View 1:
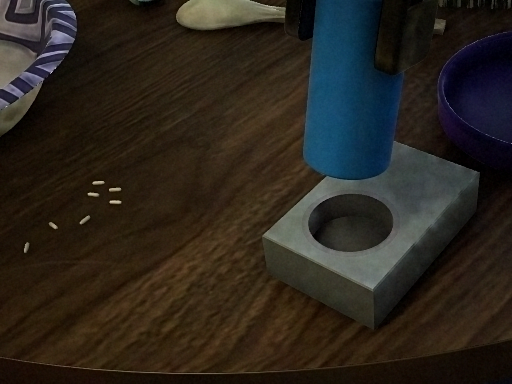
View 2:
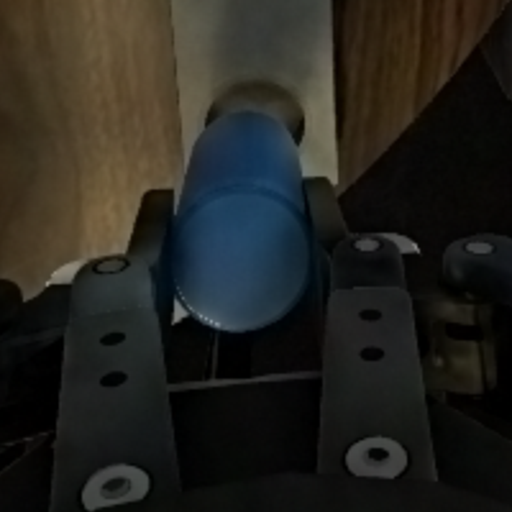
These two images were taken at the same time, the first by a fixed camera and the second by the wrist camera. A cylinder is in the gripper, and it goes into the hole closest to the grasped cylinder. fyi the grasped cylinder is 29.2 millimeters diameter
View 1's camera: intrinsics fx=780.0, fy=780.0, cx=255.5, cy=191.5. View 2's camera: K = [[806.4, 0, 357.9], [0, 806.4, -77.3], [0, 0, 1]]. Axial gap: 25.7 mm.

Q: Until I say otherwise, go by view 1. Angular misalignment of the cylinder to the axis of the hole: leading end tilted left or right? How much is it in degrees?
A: 9° left
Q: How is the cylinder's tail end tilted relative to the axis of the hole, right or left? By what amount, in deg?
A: 9° right
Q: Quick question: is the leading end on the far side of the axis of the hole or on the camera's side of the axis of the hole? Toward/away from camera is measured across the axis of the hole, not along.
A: far side
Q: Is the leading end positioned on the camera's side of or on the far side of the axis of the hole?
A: far side
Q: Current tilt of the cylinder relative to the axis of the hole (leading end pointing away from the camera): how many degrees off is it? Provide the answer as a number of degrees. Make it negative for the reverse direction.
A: -9
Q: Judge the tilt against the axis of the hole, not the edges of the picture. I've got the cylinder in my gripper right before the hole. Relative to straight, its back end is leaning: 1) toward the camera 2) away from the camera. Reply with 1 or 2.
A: 2
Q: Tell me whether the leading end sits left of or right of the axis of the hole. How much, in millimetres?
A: 0.4 mm left
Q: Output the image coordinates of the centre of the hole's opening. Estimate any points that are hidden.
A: (350, 221)
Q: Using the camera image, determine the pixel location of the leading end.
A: (346, 158)
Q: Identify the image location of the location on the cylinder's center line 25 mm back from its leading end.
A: (354, 90)
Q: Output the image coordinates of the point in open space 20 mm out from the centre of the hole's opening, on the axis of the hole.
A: (348, 178)
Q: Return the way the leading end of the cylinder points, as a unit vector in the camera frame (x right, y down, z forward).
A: [-0.04, 0.85, 0.53]
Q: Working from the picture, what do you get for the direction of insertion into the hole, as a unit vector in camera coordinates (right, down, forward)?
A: [0.12, 0.75, 0.65]
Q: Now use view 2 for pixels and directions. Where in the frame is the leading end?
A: (244, 163)
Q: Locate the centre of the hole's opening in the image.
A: (255, 126)
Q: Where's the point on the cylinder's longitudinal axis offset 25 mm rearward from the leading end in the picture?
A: (243, 196)
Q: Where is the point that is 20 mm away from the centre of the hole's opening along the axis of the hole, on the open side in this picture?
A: (254, 160)
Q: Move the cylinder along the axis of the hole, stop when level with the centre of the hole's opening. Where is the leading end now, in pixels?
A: (246, 119)
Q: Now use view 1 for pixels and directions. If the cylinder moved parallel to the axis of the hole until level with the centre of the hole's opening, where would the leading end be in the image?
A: (349, 215)
